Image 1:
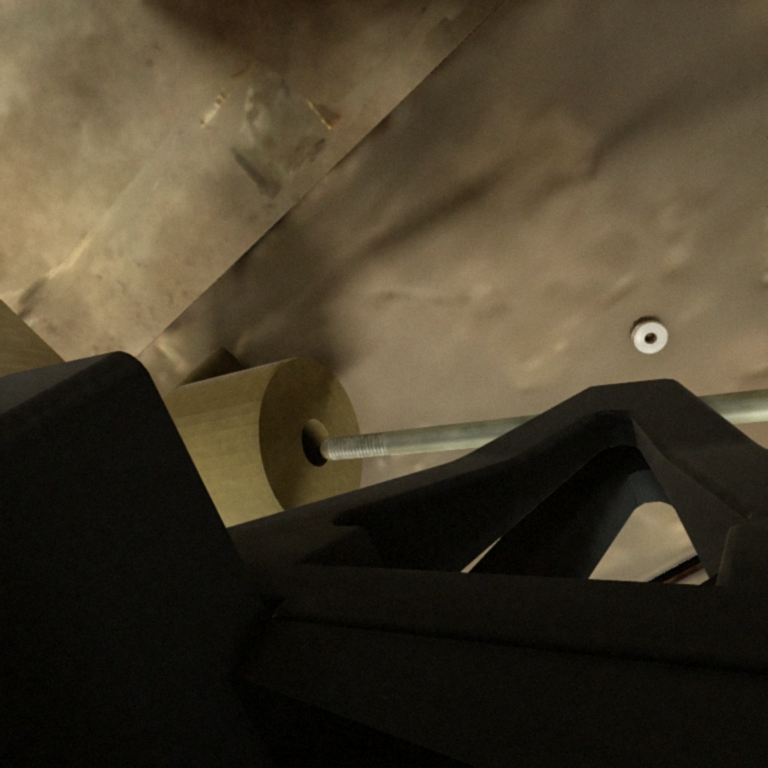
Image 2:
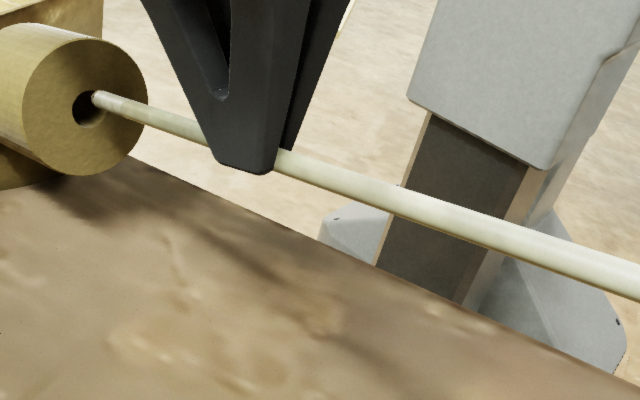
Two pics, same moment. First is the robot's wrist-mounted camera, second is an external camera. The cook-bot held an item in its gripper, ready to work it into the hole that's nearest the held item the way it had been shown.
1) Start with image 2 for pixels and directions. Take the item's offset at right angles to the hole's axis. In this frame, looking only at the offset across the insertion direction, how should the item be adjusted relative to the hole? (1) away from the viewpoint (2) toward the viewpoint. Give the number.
1
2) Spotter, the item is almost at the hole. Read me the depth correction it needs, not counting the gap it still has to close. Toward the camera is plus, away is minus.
-1.8 mm
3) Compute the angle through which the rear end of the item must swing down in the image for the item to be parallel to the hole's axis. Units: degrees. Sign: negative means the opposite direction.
0
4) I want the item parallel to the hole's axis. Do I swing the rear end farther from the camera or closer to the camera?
Farther
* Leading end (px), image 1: (323, 449)
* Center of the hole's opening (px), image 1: (316, 442)
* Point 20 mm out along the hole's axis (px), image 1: (397, 428)
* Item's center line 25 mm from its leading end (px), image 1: (432, 438)
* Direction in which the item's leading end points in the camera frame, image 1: [-0.86, 0.13, 0.49]
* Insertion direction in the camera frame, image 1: [-0.86, 0.18, 0.48]
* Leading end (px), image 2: (96, 97)
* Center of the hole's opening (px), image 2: (89, 109)
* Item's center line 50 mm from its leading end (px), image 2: (213, 137)
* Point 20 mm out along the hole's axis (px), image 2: (132, 125)
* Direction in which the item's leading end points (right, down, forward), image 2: [-0.72, -0.27, 0.64]
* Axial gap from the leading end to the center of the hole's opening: 3.9 mm
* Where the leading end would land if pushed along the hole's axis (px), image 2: (88, 94)
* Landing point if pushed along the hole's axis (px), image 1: (307, 452)
